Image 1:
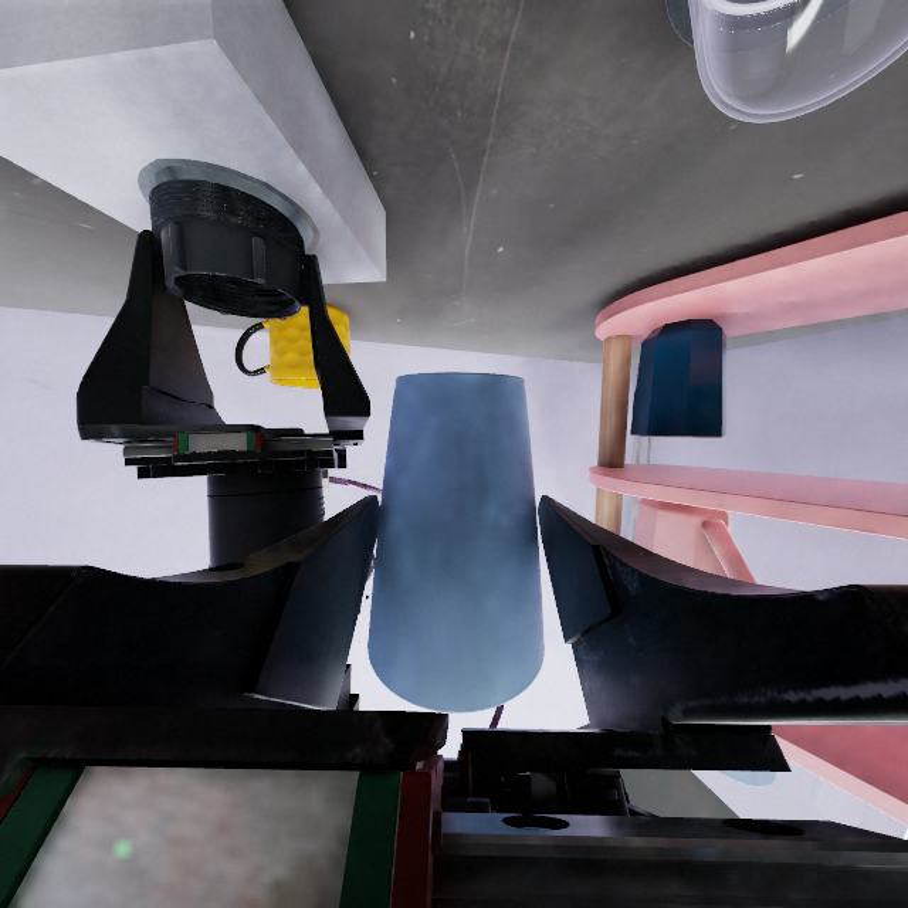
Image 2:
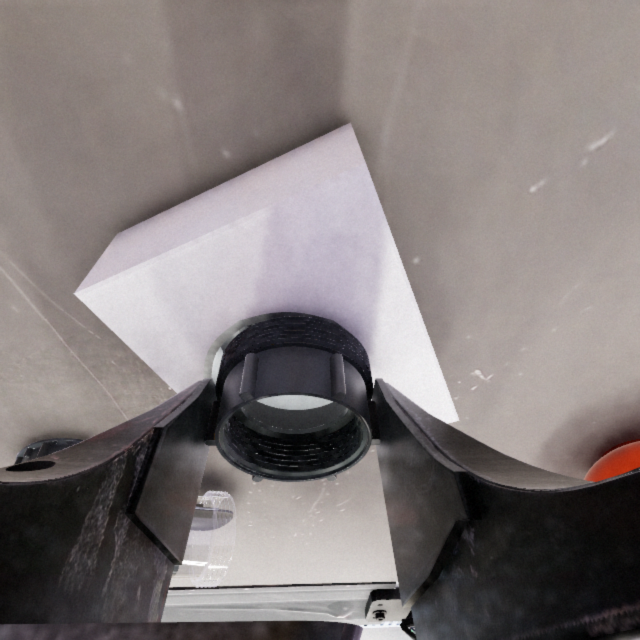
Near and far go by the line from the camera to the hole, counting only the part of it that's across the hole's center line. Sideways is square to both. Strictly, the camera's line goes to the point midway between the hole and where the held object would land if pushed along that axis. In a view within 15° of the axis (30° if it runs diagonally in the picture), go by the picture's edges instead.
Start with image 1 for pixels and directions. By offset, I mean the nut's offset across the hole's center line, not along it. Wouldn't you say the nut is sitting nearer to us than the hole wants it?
No
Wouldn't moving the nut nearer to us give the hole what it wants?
Yes
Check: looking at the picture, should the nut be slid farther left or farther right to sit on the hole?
Farther right
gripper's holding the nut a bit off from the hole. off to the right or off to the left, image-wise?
to the left
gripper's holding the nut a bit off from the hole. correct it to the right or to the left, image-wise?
to the right
